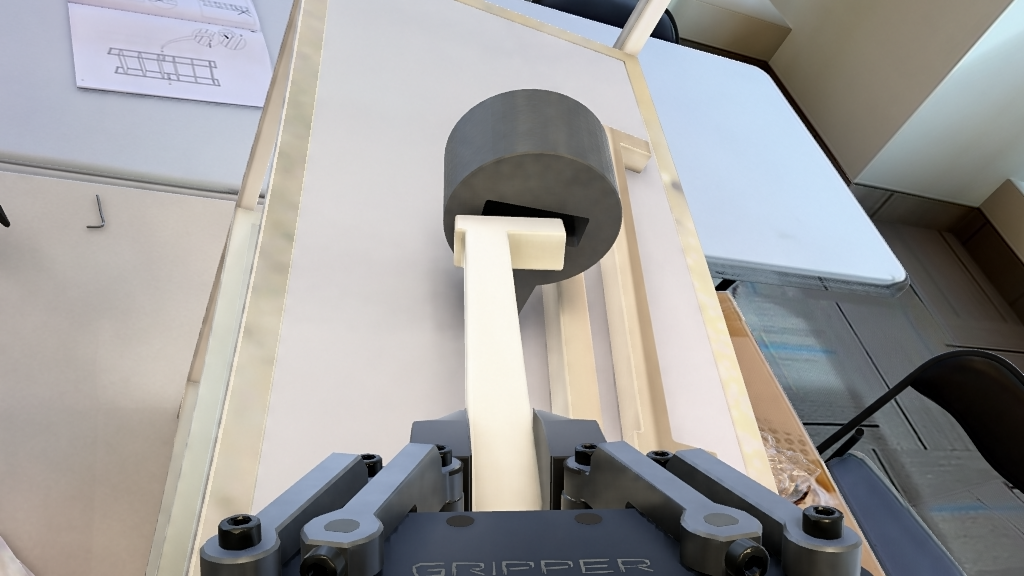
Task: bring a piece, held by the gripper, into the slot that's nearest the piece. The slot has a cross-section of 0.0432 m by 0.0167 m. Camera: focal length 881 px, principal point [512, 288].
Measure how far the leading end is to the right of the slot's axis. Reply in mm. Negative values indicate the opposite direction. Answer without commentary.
-10
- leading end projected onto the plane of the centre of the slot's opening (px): [507, 226]
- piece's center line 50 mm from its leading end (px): [514, 289]
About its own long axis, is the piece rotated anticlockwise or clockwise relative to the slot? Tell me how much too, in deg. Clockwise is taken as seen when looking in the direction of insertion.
anticlockwise, 11.2 deg
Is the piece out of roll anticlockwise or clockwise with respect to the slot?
anticlockwise
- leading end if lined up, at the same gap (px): [533, 232]
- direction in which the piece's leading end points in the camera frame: [-0.05, -0.44, 0.90]
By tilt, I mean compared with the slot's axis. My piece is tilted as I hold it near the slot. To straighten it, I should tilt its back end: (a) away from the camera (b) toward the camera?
a
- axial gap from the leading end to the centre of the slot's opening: 5 mm
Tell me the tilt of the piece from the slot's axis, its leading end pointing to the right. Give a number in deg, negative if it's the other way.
-1.7
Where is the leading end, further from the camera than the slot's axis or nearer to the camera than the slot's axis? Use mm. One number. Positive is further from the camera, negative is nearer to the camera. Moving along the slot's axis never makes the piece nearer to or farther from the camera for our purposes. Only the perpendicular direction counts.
0
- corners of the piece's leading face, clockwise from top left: [455, 213], [562, 217], [559, 254], [453, 251]
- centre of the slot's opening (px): [533, 224]
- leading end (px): [507, 234]
